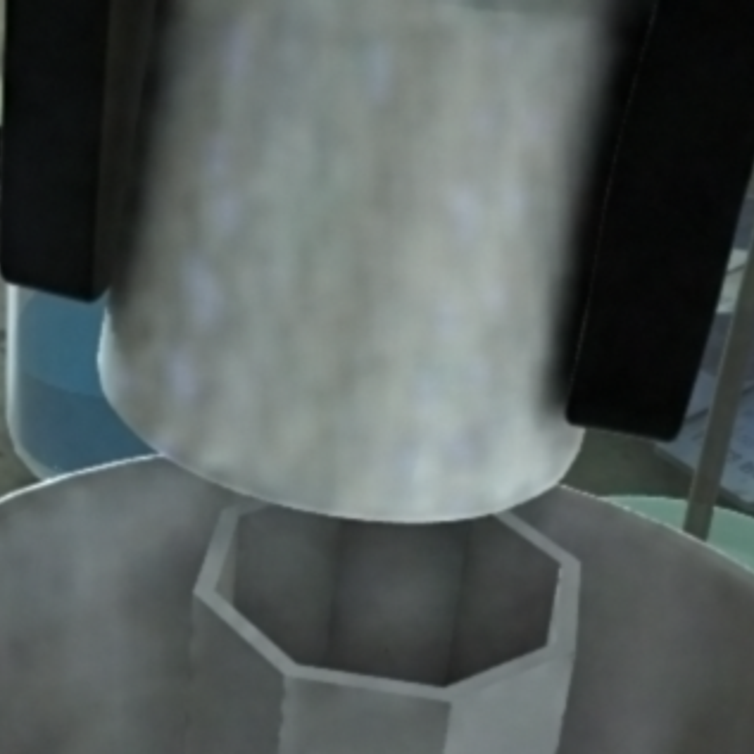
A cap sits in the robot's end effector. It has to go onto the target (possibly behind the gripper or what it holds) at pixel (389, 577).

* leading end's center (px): (333, 416)
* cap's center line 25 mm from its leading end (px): (401, 72)
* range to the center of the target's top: 13.9 cm
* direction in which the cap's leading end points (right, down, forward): [-0.13, 0.87, 0.47]
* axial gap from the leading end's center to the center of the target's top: 11 mm
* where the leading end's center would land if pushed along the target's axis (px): (321, 539)
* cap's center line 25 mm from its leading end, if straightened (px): (365, 79)
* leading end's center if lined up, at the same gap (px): (405, 451)
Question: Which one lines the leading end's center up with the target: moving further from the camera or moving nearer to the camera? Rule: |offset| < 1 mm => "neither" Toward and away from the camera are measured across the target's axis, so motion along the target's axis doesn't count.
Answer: nearer
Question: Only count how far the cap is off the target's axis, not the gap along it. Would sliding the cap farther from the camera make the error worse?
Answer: Yes
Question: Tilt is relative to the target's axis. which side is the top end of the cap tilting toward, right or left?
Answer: right
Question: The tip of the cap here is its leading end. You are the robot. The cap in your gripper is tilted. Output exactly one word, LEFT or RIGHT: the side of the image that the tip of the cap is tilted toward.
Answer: LEFT
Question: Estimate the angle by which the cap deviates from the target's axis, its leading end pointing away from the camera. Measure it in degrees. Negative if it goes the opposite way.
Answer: -6
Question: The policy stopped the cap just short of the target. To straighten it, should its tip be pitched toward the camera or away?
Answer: Its tip should be pitched away from the camera.
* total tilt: 8°
